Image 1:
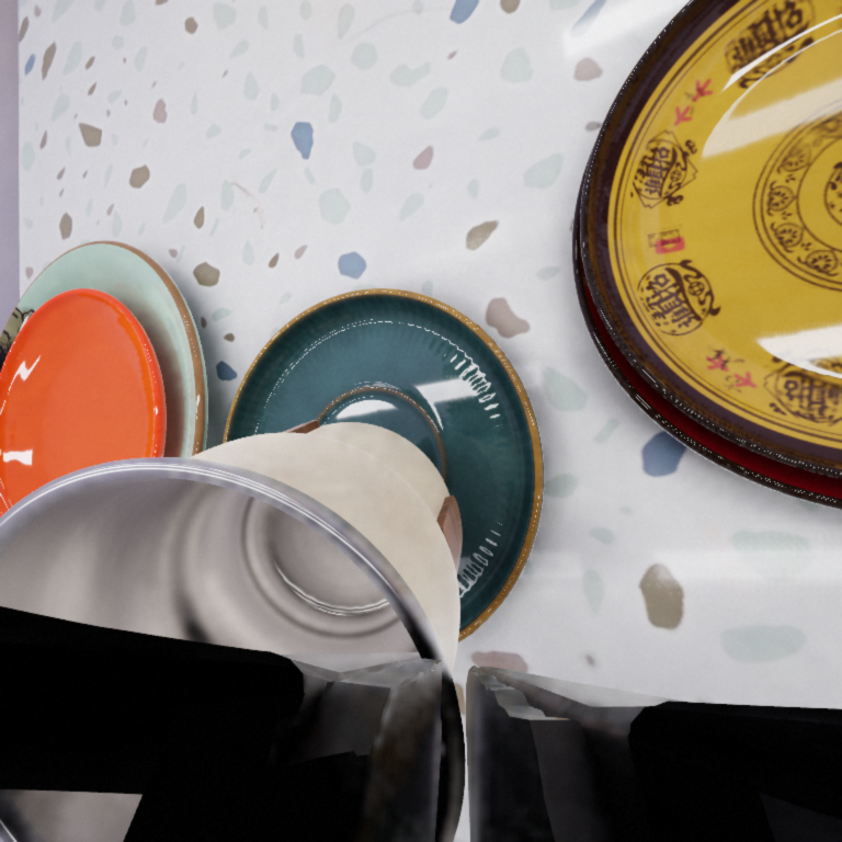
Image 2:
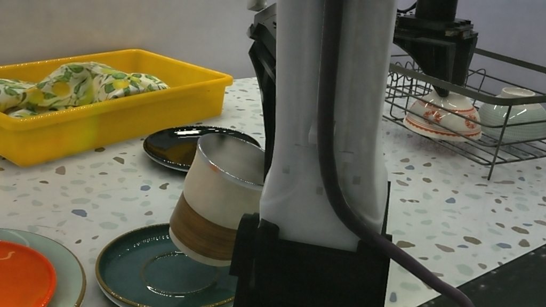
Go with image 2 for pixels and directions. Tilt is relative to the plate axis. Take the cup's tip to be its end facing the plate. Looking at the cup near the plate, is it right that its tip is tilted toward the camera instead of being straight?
No
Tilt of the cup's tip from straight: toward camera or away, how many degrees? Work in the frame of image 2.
Away, 4°
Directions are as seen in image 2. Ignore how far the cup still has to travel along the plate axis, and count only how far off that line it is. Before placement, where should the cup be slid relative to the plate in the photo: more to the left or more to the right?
It should be slid more to the left.
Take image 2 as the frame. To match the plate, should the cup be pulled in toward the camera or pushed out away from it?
Pushed out
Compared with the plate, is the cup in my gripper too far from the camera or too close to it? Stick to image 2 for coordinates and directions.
It's too close to the camera.
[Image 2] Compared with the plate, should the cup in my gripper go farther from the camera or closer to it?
It should go farther from the camera.
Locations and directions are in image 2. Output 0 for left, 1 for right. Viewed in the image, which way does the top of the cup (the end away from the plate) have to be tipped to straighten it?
0
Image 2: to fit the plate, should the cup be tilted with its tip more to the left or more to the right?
right
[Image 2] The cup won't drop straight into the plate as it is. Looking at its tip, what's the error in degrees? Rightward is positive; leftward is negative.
-19°
